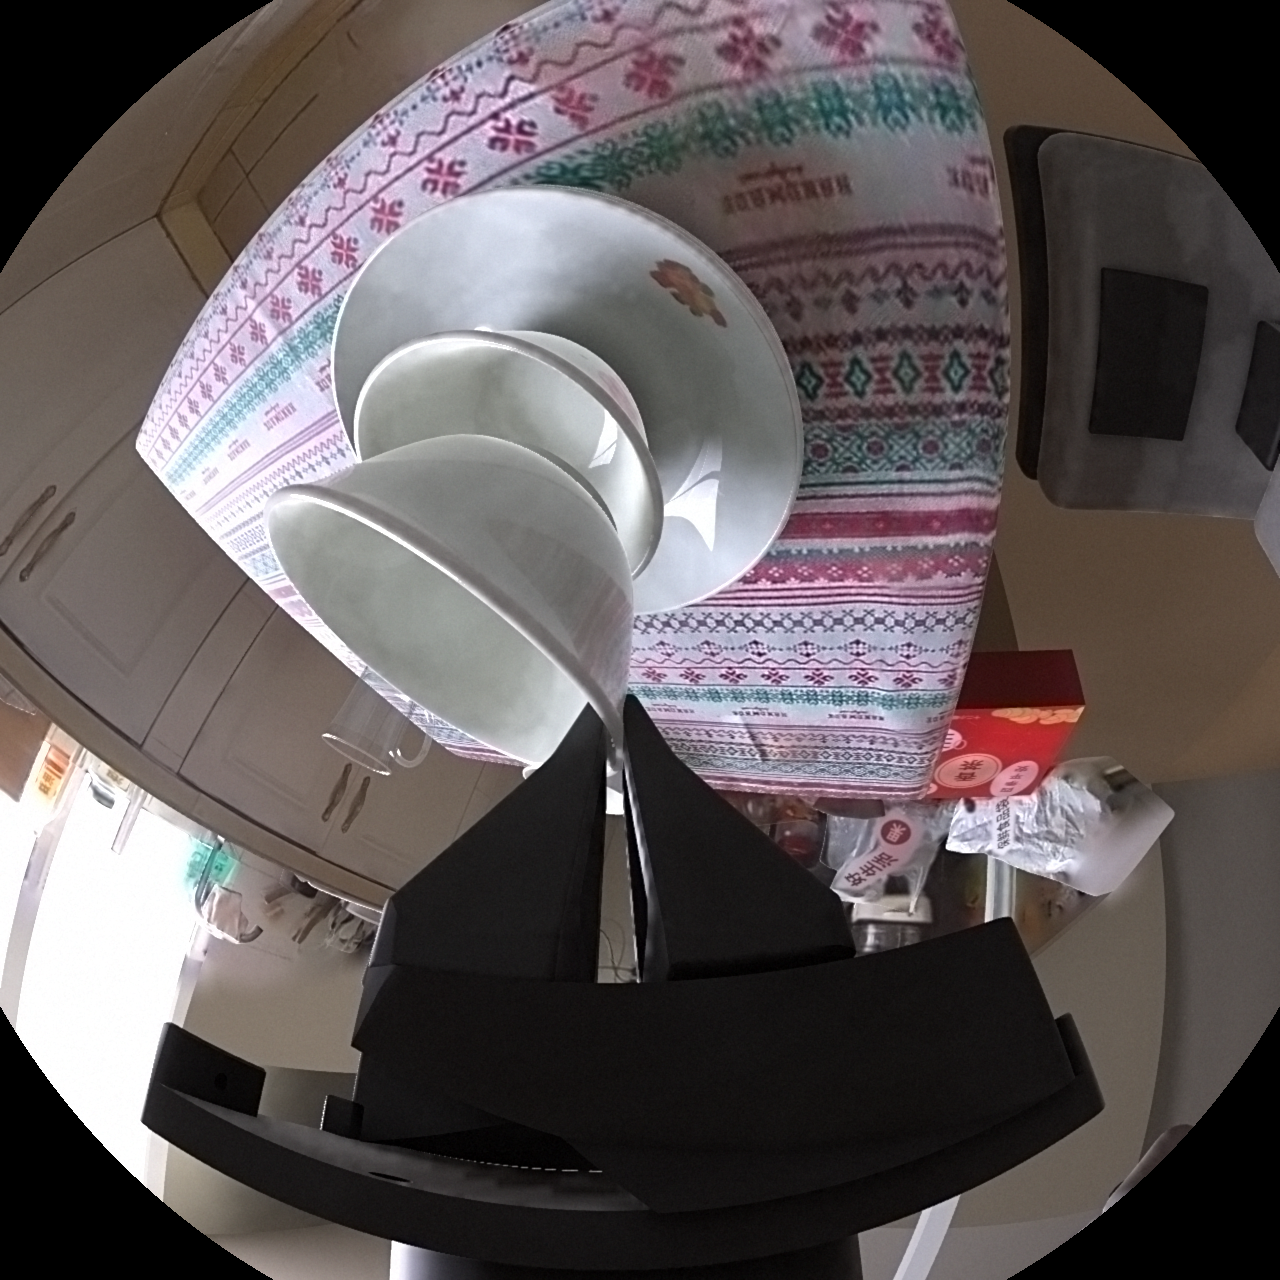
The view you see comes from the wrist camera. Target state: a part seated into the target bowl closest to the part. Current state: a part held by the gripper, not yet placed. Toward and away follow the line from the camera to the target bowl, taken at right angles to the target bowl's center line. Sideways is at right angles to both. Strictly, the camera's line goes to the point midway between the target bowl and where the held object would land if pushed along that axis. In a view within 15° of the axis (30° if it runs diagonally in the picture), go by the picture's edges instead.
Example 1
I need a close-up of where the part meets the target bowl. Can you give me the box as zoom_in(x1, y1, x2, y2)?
zoom_in(270, 90, 970, 790)
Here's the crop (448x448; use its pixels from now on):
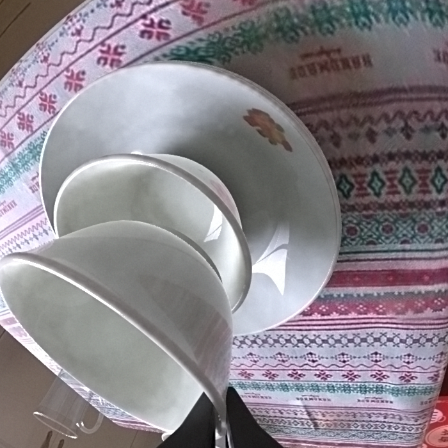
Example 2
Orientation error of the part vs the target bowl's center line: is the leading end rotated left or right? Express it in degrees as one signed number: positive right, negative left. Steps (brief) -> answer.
Leading end at (170, 272)
50 mm back along its center line: (104, 358)
If it were straight, that would be at (120, 362)
The difference has a component of 15.4 px left
At about 2.61 px/mm, that's 15.4 / 2.61 = 5.9 mm
Its rear end leans asin(5.9 / 50) = 7° that way, so its leading end points right
=> 7
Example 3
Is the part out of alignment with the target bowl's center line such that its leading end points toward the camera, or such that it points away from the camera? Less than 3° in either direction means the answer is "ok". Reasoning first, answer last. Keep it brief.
If it were straight, the part would be seen about 49° from end-on
It's seen about 55° from end-on
Its rear end leans 55 - 49 = 6° away from the camera, so its leading end points toward the camera
=> Toward
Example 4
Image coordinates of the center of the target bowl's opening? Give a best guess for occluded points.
(141, 257)
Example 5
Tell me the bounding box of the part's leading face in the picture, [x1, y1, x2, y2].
[122, 223, 223, 313]
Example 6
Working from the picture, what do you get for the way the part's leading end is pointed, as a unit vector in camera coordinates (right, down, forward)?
[0.41, -0.77, 0.49]
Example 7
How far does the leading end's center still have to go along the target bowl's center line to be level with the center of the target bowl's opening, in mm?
7.1 mm
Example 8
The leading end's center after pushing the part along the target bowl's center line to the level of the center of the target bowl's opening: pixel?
(175, 262)
